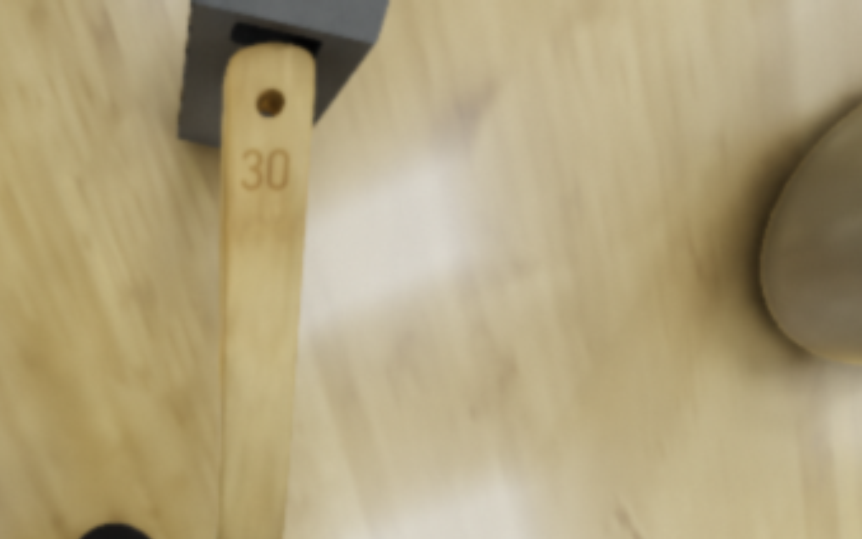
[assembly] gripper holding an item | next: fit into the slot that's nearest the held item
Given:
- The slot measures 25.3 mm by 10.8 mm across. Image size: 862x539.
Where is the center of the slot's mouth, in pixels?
[275, 41]

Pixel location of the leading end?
[269, 51]

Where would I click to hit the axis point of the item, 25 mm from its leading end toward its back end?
[264, 143]

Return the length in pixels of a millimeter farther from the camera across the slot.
2.0

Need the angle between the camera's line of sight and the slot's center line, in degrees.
65.6

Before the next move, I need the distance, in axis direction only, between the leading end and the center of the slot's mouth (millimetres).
2.3

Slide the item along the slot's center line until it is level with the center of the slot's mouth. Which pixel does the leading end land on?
[271, 41]

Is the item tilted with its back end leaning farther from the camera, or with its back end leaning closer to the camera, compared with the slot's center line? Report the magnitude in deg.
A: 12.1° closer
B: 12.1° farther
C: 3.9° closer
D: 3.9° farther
A

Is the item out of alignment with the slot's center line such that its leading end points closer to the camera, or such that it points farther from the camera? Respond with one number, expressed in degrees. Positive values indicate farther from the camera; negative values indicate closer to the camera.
12.1

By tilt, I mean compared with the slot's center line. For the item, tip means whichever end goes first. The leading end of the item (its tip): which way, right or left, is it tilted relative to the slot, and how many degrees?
Left, 12.9°

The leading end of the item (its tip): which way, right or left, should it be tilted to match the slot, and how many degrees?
Right, 12.9°

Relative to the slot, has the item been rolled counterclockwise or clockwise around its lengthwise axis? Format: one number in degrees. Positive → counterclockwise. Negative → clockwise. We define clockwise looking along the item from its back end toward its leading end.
0.1

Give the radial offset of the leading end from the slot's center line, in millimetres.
1.0
